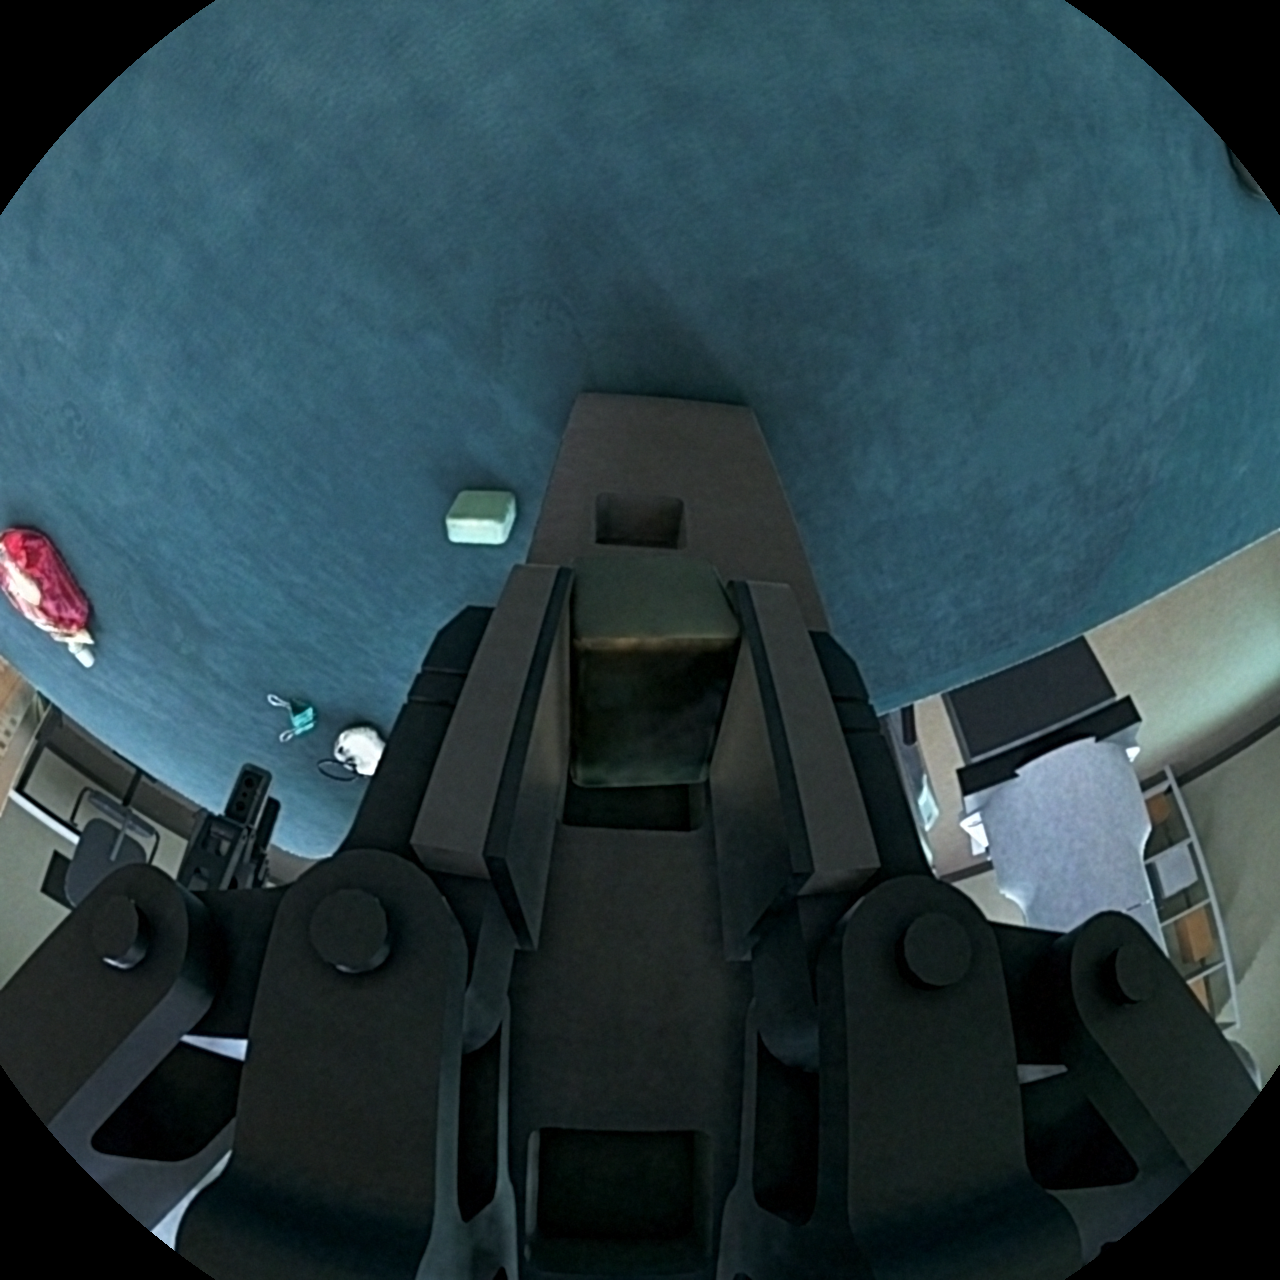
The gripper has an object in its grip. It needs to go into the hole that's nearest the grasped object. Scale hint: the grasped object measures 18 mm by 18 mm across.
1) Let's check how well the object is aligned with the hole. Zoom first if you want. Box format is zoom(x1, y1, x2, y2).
zoom(390, 480, 840, 930)
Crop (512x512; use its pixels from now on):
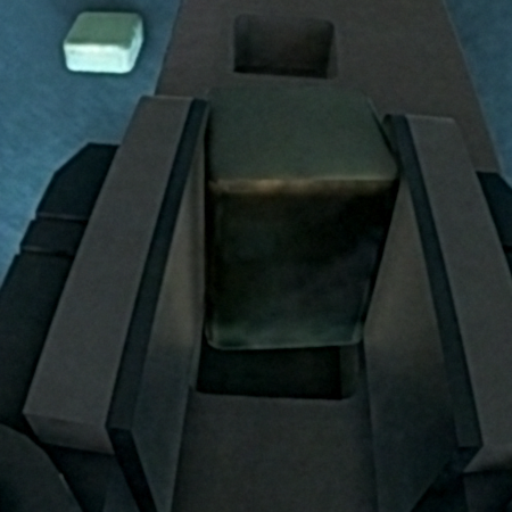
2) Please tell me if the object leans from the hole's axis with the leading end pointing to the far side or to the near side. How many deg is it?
11.1° to the near side
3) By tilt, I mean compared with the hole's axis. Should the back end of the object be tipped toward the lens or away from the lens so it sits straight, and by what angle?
Toward the lens, 11.1°
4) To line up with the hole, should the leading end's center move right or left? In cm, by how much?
0.00 cm
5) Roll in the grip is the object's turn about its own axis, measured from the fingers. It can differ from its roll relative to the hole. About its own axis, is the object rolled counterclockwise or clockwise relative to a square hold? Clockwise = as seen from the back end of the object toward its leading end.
Counterclockwise
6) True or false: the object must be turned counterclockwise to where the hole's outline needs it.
False
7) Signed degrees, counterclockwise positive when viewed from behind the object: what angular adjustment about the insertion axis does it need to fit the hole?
-6.8
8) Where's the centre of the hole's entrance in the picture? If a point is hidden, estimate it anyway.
(275, 322)
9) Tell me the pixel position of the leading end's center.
(279, 290)
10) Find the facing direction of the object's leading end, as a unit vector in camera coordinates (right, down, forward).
[-0.08, 0.80, 0.59]
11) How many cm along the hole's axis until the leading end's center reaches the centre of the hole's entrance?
0.77 cm
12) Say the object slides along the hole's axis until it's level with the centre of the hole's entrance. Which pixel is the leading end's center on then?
(275, 321)
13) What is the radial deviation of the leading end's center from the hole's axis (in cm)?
0.01
